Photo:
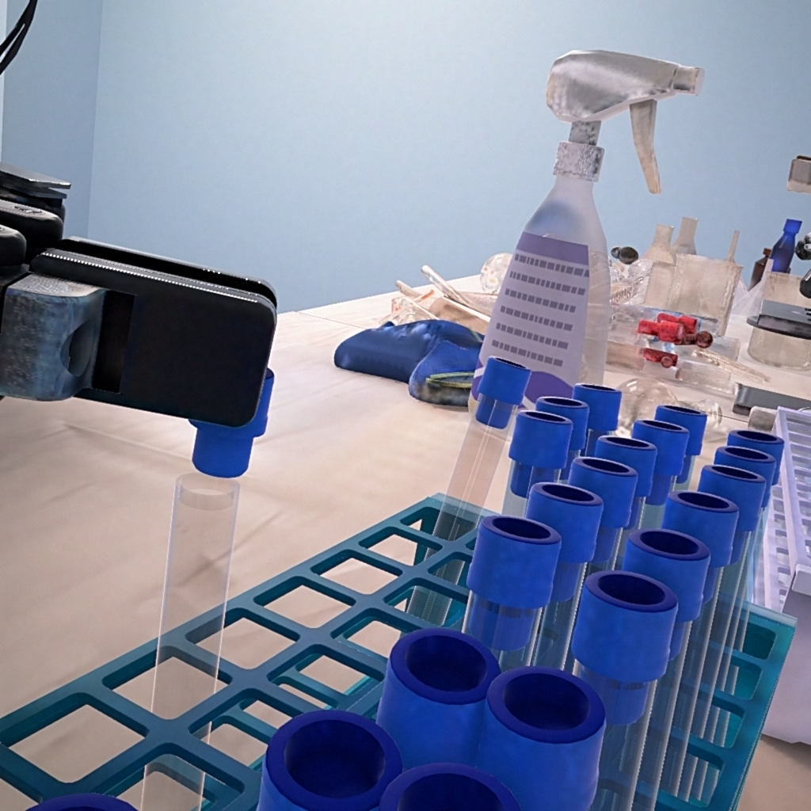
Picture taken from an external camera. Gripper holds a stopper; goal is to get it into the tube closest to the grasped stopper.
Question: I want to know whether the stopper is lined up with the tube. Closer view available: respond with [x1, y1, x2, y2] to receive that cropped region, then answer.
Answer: [140, 400, 270, 530]
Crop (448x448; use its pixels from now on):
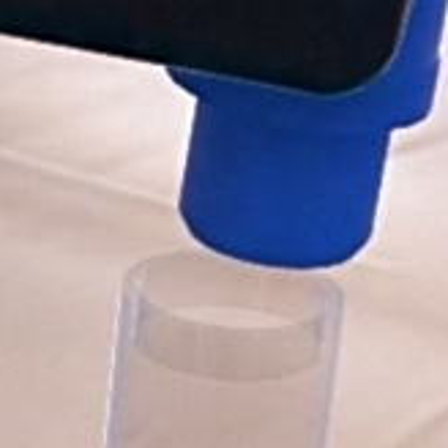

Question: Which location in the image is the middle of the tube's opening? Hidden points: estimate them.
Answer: x=234, y=291

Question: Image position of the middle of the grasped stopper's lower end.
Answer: x=272, y=235

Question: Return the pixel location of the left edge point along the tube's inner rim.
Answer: x=137, y=283

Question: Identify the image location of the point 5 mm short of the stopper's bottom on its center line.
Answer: x=288, y=145

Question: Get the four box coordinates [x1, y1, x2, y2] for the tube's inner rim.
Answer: [138, 256, 328, 328]

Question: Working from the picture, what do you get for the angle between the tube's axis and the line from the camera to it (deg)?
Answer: 68

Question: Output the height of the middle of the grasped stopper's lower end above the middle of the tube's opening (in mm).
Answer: 4.6

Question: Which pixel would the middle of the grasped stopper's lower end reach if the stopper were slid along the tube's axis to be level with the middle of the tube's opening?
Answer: x=263, y=318

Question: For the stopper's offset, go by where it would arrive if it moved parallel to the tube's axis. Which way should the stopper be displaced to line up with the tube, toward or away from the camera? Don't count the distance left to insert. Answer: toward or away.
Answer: away

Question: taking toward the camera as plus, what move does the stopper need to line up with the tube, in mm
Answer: -3.4 mm

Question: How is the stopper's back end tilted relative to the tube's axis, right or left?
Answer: right

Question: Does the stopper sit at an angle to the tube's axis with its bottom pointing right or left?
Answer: left

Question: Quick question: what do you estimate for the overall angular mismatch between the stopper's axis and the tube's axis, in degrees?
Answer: 4
